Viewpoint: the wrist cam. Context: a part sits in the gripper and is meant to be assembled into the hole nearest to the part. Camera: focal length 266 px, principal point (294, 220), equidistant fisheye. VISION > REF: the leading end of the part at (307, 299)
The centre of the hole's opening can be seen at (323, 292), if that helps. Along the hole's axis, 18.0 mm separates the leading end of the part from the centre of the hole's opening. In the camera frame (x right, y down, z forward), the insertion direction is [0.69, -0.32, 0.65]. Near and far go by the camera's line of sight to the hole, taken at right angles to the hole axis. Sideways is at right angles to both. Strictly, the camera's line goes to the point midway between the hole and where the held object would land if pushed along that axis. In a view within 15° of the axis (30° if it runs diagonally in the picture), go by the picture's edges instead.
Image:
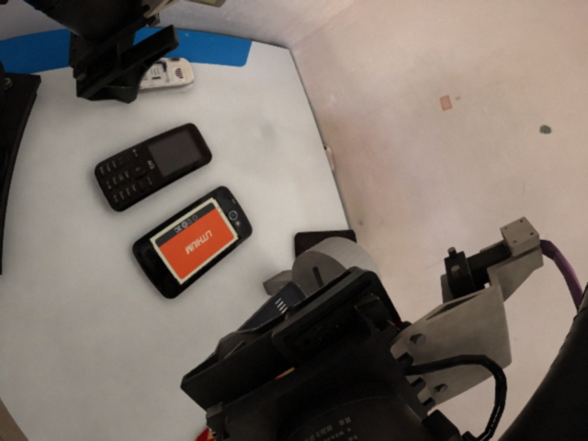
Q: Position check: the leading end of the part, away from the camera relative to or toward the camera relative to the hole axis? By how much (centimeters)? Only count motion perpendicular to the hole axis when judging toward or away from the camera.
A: away, 0.20 cm

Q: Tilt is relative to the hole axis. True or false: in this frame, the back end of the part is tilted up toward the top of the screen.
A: False

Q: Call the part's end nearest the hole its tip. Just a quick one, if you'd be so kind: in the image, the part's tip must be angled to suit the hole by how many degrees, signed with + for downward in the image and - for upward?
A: +10.1°

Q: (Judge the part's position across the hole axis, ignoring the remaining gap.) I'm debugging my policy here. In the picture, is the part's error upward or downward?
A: Upward

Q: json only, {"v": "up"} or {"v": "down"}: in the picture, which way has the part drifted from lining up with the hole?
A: {"v": "up"}

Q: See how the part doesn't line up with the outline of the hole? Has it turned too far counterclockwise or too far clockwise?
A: counterclockwise

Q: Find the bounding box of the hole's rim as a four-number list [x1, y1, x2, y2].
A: [312, 266, 335, 316]

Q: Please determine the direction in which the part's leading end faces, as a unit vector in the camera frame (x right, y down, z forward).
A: [0.59, -0.48, 0.65]
